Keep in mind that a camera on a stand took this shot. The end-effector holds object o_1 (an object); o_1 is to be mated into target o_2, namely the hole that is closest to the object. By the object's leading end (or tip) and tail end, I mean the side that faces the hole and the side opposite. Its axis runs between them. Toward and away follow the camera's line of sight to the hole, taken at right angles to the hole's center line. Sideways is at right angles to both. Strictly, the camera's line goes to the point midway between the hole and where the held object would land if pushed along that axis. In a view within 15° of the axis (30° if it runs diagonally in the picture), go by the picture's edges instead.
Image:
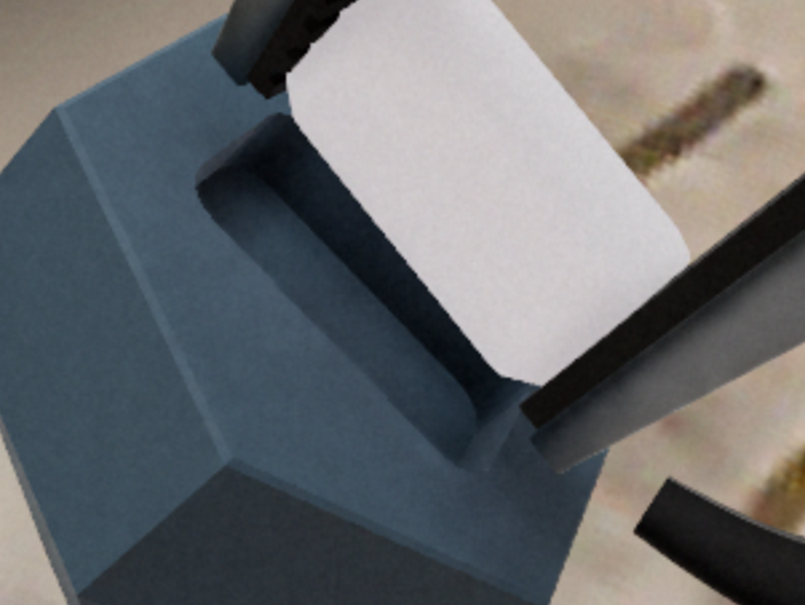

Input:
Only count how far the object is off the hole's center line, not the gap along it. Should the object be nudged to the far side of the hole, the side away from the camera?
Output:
Yes
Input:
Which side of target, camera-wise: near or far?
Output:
Near.
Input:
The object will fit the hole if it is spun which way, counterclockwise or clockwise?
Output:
counterclockwise
